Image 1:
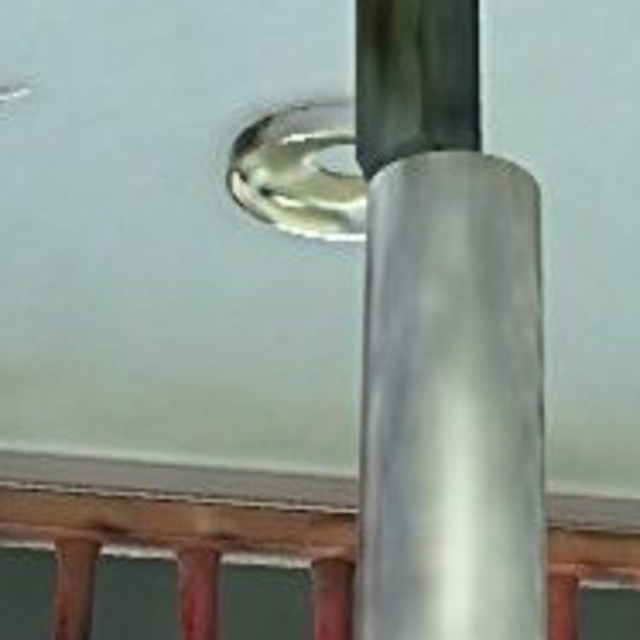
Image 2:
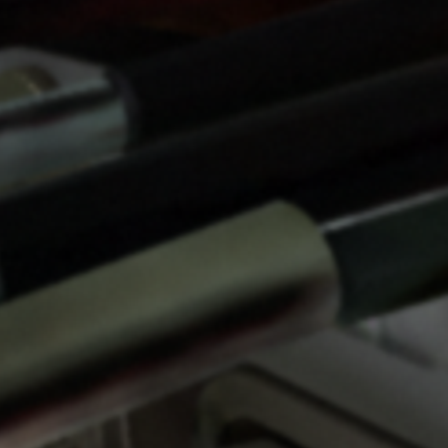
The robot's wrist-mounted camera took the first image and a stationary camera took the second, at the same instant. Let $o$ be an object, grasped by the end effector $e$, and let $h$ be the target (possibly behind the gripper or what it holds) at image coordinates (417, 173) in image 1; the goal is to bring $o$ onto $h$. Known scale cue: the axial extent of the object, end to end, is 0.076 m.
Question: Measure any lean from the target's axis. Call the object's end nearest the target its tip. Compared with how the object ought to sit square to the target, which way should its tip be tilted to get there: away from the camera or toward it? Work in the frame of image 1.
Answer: Toward it

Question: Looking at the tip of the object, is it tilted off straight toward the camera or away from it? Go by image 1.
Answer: Away

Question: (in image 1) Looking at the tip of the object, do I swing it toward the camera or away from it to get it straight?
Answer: Toward

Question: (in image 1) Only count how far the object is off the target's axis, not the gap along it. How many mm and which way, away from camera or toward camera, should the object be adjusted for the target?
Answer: 2 mm toward the camera.

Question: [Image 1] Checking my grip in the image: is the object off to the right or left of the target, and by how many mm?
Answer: Right, 3 mm

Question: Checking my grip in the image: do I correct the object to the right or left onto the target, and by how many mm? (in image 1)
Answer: Left, 3 mm
